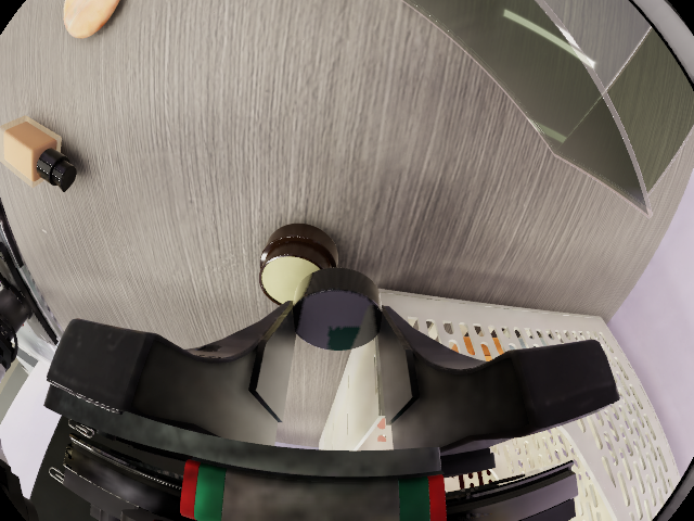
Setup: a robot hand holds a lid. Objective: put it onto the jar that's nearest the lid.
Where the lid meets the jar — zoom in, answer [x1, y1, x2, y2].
[200, 190, 440, 430]
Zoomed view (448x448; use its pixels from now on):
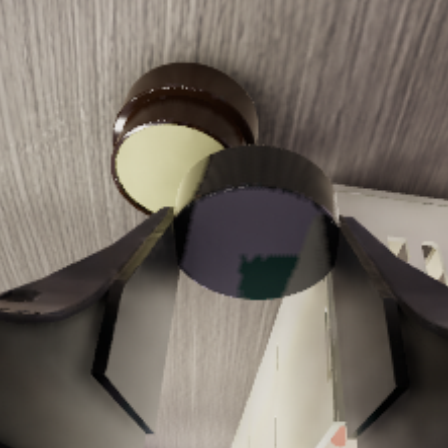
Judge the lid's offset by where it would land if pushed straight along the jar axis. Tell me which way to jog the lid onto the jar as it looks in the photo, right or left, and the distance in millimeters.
Left, 24.3 millimeters
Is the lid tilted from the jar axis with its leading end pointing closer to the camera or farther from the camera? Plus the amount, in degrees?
1° closer
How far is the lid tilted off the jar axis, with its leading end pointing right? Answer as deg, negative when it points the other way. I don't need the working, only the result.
-1
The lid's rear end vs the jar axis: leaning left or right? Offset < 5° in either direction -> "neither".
neither
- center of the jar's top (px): (175, 177)
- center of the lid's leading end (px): (256, 208)
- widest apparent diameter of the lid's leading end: 160 px
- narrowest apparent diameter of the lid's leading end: 115 px
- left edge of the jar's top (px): (109, 165)
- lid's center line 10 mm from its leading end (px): (255, 234)
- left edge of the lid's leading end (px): (177, 196)
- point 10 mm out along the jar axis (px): (169, 200)
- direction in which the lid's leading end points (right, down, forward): [0.00, -0.59, 0.81]
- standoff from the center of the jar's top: 8.6 mm
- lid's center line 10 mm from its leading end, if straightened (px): (254, 233)
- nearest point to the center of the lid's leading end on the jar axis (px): (170, 196)
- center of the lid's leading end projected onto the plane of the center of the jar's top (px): (258, 187)
